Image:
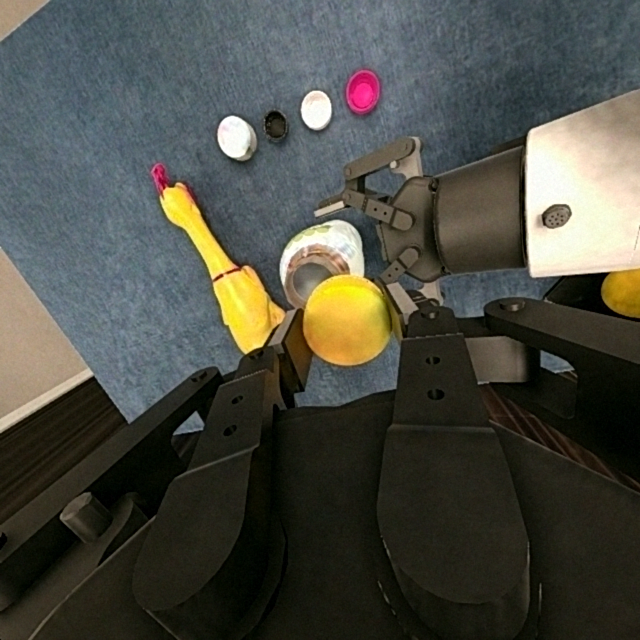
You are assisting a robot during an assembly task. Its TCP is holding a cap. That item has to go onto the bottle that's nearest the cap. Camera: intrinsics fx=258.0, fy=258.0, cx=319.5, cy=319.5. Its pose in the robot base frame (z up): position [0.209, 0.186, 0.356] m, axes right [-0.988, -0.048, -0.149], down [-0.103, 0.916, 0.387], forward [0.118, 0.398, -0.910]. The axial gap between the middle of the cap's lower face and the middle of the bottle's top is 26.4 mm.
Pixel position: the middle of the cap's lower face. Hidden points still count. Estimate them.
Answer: x=346, y=313
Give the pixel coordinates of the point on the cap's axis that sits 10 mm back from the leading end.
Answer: x=346, y=322
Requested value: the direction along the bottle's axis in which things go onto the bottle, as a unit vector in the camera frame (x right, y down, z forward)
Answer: [0.15, -0.39, 0.91]
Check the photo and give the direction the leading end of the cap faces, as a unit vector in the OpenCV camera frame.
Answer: [0.07, -0.40, 0.91]
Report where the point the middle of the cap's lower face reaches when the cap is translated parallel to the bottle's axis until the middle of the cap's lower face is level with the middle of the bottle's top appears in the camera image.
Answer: x=348, y=297
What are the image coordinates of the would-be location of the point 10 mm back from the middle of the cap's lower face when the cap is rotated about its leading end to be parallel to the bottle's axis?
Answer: x=344, y=322
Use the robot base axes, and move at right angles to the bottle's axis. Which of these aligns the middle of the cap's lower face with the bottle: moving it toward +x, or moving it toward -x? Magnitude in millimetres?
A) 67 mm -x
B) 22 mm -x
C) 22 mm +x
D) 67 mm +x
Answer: C
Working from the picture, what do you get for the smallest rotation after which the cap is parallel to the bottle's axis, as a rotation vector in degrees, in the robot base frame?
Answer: [1, 4, 0]
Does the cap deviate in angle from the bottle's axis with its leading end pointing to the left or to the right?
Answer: left
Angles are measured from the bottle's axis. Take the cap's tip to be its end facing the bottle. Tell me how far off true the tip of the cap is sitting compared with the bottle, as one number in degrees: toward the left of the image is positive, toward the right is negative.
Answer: 4.4°
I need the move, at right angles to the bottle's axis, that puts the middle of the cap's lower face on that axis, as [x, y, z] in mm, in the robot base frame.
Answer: [22.3, -3.4, 0.0]
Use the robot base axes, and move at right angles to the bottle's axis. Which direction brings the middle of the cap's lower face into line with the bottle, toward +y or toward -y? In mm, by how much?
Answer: -y, 3 mm
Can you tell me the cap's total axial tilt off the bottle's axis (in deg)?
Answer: 4.5 deg
